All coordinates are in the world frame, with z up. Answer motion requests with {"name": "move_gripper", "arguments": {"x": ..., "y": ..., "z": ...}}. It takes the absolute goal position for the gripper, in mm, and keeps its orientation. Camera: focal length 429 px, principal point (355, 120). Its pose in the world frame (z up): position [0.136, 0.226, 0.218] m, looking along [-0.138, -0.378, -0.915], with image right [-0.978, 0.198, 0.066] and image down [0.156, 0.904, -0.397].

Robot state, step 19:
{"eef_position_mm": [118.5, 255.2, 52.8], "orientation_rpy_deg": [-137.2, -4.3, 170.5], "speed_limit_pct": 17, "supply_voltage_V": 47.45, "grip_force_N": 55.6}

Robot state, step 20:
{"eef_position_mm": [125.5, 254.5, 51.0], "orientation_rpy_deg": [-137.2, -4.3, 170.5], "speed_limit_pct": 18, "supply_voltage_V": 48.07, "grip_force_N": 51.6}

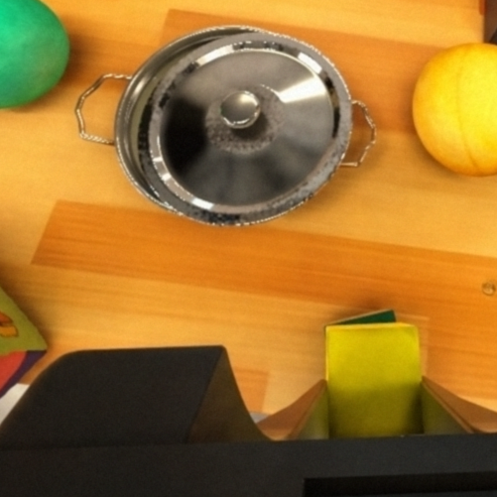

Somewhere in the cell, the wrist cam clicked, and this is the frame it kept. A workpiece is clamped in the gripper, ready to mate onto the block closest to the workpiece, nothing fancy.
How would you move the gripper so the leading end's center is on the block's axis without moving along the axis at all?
{"name": "move_gripper", "arguments": {"x": 124.1, "y": 251.9, "z": 51.0}}
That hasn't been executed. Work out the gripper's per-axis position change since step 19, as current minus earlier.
[7.0, -0.7, -1.8]
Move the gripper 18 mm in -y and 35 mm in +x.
{"name": "move_gripper", "arguments": {"x": 160.5, "y": 236.5, "z": 51.0}}
